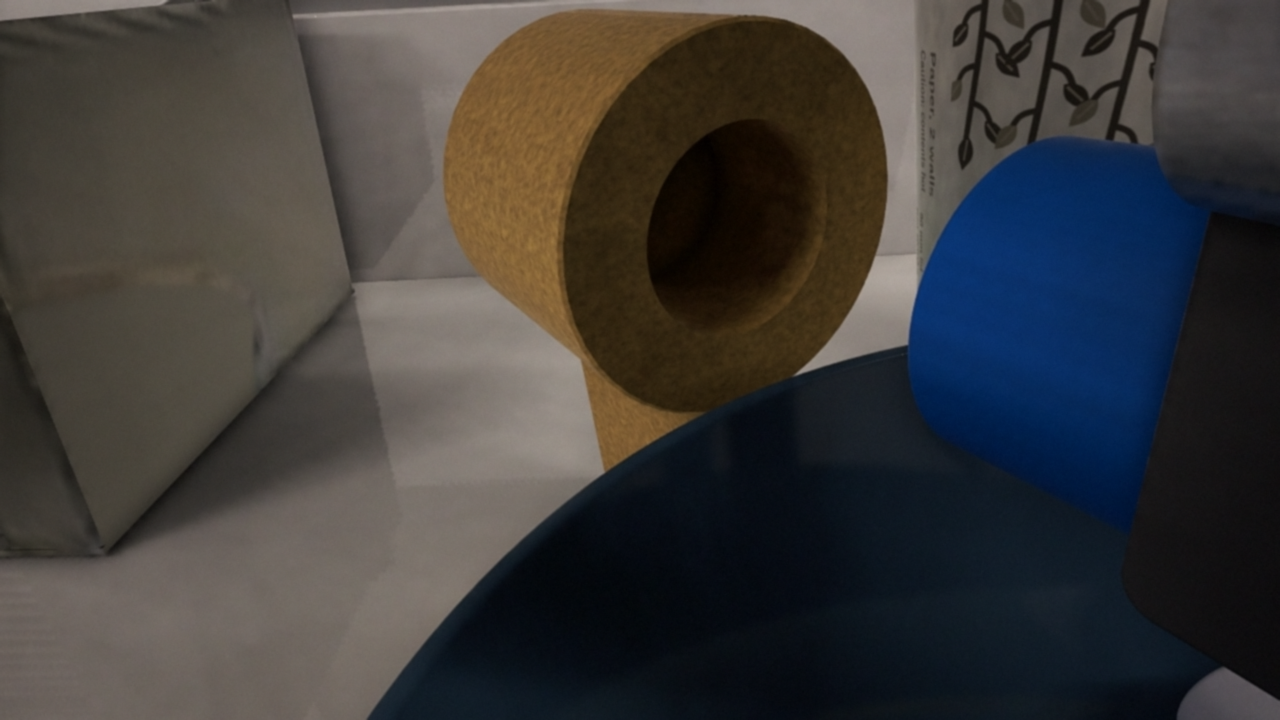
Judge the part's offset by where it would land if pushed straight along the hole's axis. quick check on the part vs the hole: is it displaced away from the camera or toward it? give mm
toward the camera, 4.8 mm
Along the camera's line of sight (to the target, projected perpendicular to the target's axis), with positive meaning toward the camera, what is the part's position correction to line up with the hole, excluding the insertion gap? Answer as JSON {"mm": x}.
{"mm": -4.8}
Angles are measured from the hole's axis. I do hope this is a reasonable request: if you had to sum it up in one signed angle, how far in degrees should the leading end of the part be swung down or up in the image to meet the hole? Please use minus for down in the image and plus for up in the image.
+2°
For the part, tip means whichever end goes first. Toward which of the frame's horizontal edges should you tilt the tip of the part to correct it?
Toward the top edge
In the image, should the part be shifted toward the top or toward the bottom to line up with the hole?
Toward the bottom
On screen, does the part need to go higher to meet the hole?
No
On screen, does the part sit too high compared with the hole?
Yes
